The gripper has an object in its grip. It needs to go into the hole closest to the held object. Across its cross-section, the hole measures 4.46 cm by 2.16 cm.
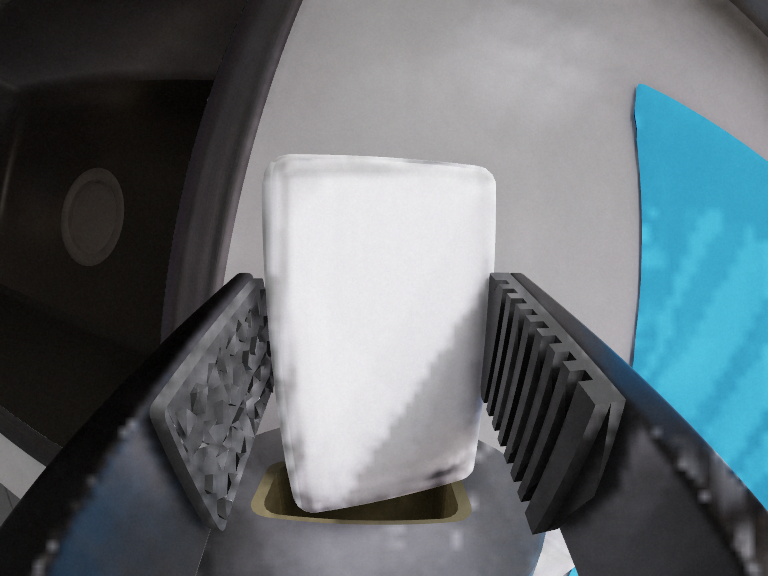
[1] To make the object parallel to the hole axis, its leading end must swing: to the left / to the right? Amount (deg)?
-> left, 1°

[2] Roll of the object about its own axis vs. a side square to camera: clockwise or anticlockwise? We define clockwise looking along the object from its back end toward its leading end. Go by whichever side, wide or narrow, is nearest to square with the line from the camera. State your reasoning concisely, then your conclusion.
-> Across its leading end, its midline runs from (297, 495) to (455, 461)
Square to the camera, that would run from (298, 477) to (464, 476)
So it's rolled about 19° anticlockwise
Answer: anticlockwise

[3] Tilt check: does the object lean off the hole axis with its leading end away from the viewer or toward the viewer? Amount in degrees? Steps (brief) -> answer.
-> If it were straight, the object would be seen about 54° from end-on
It's seen about 48° from end-on
Its back end leans 54 - 48 = 6° toward the viewer, so its leading end points away from the viewer
Answer: away, 6°

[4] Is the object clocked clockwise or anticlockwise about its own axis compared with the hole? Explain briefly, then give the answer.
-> Across its leading end, its midline runs from (297, 495) to (455, 461)
Matched to the hole, that would run from (298, 477) to (464, 476)
So it's rolled about 19° anticlockwise
Answer: anticlockwise

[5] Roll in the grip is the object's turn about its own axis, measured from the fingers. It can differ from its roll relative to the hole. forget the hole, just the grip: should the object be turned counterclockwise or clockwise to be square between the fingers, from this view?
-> clockwise

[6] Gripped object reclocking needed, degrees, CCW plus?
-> -18°

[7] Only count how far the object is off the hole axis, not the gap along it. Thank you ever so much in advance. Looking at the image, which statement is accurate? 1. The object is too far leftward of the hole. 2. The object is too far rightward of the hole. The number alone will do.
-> 2

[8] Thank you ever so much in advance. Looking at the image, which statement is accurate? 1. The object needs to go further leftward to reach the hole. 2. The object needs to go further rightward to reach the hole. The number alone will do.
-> 1

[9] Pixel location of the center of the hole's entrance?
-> (360, 491)

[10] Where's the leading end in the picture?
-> (381, 480)

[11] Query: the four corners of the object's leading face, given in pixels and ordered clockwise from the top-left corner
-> (292, 472), (440, 443), (472, 480), (303, 520)

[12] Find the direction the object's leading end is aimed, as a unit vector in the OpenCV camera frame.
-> [0.00, 0.98, 0.20]

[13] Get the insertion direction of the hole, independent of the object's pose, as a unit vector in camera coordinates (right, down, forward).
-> [-0.01, 1.00, 0.09]

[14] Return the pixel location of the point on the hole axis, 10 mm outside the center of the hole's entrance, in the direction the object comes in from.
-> (360, 457)

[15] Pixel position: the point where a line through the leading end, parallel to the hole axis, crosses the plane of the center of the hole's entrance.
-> (381, 491)
